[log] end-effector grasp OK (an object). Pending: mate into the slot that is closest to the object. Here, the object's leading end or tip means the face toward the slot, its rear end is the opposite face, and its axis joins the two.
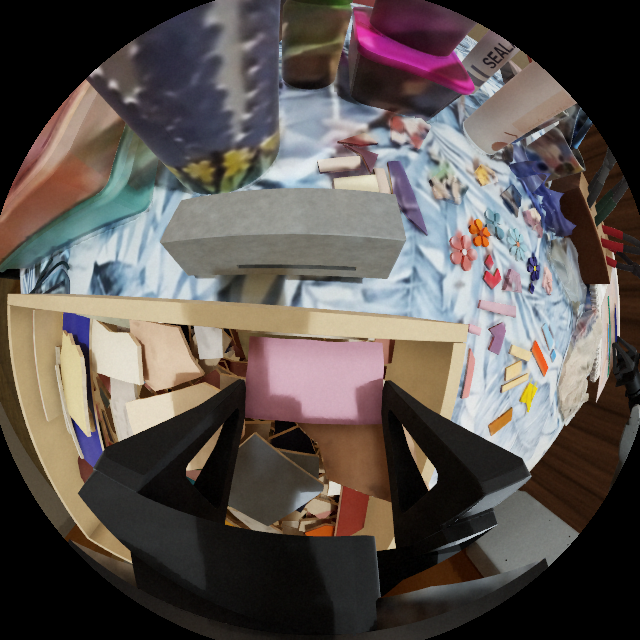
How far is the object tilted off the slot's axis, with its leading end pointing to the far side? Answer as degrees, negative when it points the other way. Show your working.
If it were straight, the object would be seen about 74° from end-on
It's seen about 83° from end-on
Its rear end leans 83 - 74 = 9° to the far side, so its leading end points to the near side
So: -9
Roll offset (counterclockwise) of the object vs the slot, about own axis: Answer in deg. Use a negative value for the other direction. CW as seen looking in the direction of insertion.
-1
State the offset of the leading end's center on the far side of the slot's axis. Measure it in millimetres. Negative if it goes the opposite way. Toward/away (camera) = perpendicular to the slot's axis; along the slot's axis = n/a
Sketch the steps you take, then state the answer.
Leading end at [315, 339], slot at [294, 266]
Gap along the axis ≈ 42.2 mm
Pushed straight in, it lands at [319, 269]
Its miss has a component of 0.7 px to the far side
Scale that way ≈ 0.95 px/mm
Offset = 0.7 / 0.95 = 0.7 mm
So: 0.7
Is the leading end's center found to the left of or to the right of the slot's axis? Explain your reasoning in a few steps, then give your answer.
Leading end at [315, 339], slot at [294, 266]
Gap along the axis ≈ 42.2 mm
Pushed straight in, it lands at [319, 269]
Its miss has a component of 24.8 px right
Scale that way ≈ 1.73 px/mm
Offset = 24.8 / 1.73 = 14.3 mm
So: Right
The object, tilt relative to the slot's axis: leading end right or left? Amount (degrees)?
Left, 1°
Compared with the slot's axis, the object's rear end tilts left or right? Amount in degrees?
Right, 1°
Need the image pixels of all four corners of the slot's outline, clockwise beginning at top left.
[236, 264], [356, 267], [355, 270], [238, 268]
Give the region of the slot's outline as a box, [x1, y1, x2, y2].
[236, 264, 356, 270]
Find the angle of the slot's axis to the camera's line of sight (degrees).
56°
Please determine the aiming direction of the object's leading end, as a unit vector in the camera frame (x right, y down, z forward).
[0.04, -0.98, 0.20]
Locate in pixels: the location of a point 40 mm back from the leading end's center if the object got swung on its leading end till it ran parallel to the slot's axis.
[311, 420]
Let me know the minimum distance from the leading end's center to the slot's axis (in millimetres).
14.3 mm
